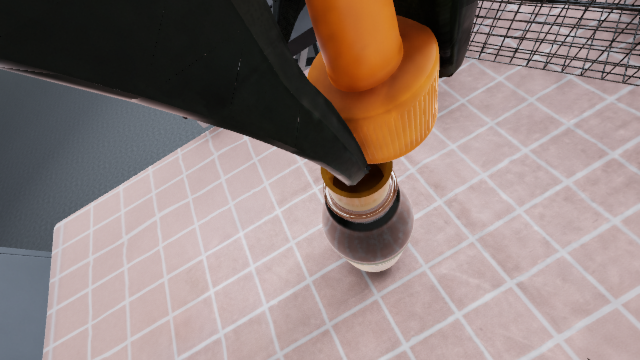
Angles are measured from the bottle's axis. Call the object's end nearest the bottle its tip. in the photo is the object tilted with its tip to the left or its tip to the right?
right

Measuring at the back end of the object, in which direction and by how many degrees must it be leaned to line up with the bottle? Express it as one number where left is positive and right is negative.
-10°

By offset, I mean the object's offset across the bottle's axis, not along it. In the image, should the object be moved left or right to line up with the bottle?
Left

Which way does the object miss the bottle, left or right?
right

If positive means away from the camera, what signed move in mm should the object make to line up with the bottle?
-6 mm

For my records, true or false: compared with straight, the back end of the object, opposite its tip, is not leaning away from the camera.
True
